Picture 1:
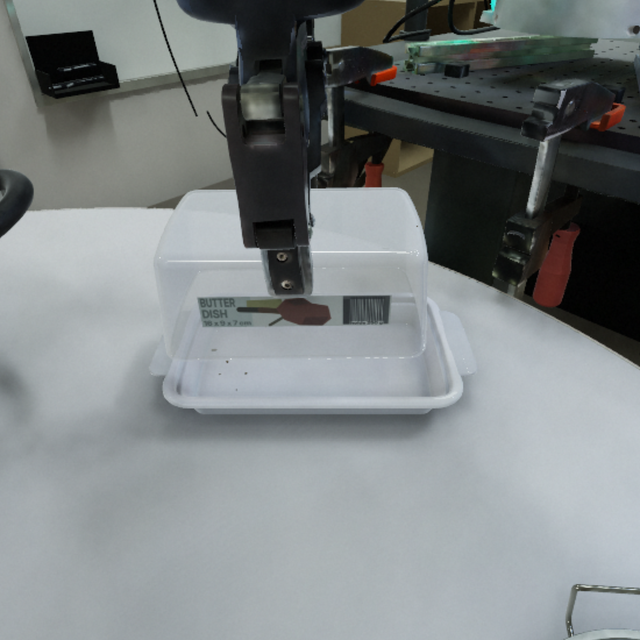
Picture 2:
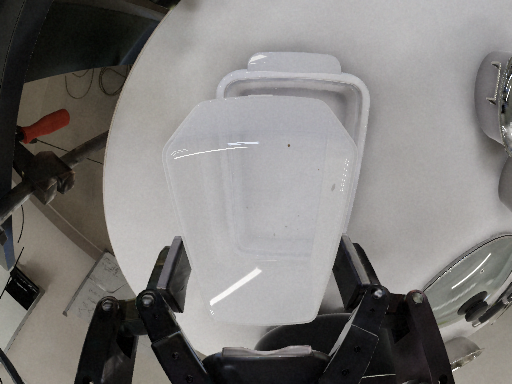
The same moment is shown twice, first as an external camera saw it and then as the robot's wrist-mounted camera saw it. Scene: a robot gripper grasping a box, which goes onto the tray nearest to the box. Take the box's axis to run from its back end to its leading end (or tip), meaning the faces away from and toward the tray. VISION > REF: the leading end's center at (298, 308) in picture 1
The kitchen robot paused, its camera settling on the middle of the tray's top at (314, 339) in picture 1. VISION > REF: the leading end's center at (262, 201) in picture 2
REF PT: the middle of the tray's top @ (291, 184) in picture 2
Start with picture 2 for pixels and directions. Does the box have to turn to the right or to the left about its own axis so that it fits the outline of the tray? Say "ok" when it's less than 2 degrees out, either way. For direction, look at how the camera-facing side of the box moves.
ok

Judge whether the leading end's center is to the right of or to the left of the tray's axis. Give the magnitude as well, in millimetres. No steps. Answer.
20.0 mm left

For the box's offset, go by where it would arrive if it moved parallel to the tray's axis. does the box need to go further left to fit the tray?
no

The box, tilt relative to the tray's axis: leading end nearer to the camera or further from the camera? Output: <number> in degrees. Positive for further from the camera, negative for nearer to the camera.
-1

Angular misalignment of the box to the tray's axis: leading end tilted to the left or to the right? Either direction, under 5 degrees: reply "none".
none

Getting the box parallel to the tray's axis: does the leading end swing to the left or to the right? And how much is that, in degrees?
4 degrees right

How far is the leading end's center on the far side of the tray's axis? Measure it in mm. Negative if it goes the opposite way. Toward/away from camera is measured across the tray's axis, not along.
10.2
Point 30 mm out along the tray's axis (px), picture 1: (313, 297)
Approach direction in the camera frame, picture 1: [0.00, 0.83, 0.56]
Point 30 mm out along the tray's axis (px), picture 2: (292, 208)
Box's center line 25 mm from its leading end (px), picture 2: (262, 223)
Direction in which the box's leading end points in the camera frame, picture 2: [0.03, -0.52, 0.86]
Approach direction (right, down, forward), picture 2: [0.10, -0.50, 0.86]
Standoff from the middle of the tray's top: 7.5 mm
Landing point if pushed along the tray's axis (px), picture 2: (263, 195)
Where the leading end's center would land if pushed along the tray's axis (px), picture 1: (298, 318)

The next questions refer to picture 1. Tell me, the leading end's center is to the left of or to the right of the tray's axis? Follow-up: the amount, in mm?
9.0 mm left
